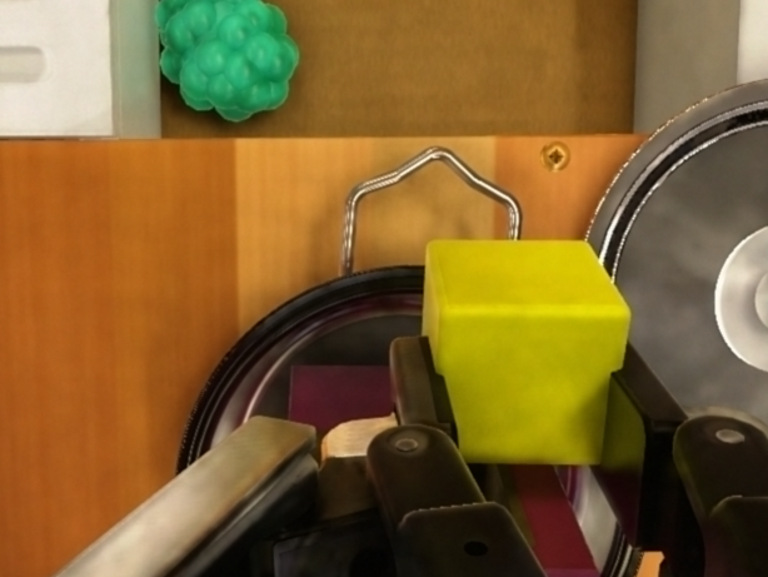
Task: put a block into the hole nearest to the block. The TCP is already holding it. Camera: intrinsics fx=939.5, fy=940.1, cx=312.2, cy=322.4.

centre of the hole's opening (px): [412, 484]
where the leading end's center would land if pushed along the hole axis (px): [501, 463]
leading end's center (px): [506, 419]

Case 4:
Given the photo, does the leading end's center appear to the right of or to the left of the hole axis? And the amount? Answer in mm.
right, 15.4 mm
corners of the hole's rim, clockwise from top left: [322, 436], [488, 438], [521, 540], [323, 539]
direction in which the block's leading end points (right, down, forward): [0.01, 0.90, 0.45]
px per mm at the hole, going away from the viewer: 3.2
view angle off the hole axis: 57 degrees

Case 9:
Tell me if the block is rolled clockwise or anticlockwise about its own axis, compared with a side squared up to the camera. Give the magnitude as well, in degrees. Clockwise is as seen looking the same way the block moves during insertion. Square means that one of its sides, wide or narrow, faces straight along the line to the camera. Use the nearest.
anticlockwise, 12 degrees

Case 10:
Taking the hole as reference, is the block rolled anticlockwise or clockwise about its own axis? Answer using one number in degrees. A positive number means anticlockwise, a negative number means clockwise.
-2

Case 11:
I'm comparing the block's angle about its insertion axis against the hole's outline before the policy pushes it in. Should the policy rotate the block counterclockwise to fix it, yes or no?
Yes.
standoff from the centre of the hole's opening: 9.1 mm
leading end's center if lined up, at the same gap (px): [415, 439]

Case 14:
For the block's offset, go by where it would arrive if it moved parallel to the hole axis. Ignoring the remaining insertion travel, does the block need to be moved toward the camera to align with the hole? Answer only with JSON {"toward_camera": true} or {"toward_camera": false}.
{"toward_camera": true}

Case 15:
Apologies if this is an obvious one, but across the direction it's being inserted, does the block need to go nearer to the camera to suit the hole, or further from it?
nearer
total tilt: 3 degrees
